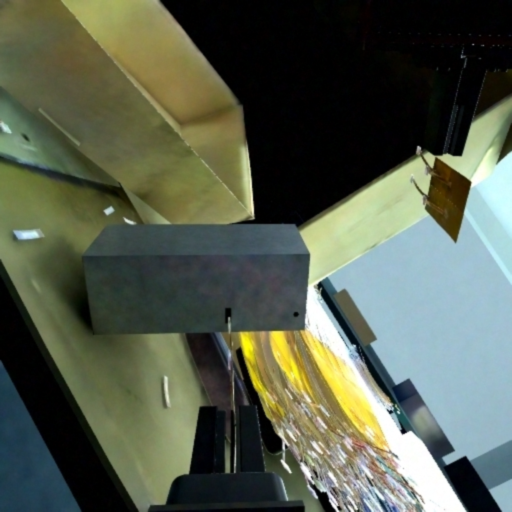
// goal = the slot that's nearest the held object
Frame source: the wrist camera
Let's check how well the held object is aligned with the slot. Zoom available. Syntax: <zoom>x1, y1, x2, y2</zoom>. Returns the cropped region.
<zoom>170, 270, 270, 370</zoom>
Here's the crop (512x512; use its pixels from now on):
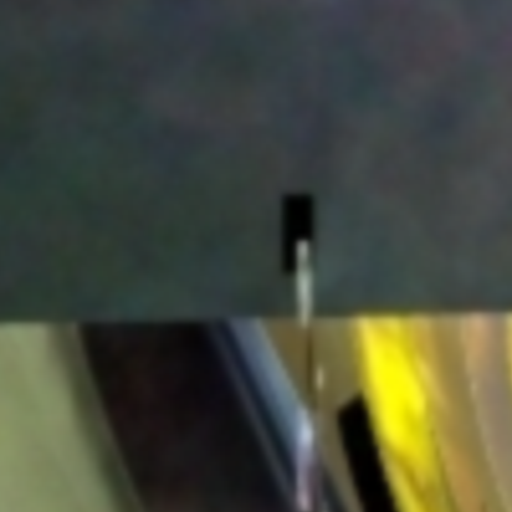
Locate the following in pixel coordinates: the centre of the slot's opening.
x=298, y=234
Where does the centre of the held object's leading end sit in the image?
x=303, y=269
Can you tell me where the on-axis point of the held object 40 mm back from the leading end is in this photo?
x=309, y=475
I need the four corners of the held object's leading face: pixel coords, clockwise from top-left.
x=299, y=240, x=308, y=239, x=308, y=297, x=299, y=297
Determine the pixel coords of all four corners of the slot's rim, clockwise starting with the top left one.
x=283, y=197, x=313, y=196, x=313, y=270, x=284, y=271
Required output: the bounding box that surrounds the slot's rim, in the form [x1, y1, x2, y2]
[283, 196, 313, 271]
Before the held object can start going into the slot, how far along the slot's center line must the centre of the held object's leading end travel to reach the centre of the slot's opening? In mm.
1 mm
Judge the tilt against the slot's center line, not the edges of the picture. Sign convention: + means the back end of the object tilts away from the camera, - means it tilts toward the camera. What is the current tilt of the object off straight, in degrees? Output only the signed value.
-3
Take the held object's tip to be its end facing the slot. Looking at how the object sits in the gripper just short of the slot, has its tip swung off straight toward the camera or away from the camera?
Its tip has swung 3° away from the camera.
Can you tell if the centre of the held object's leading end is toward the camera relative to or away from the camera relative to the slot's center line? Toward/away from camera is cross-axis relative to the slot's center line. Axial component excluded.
Away
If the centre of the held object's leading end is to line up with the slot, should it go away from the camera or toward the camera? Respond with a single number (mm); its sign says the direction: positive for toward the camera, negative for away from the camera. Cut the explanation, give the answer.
4
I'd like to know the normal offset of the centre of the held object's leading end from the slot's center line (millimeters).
4 mm
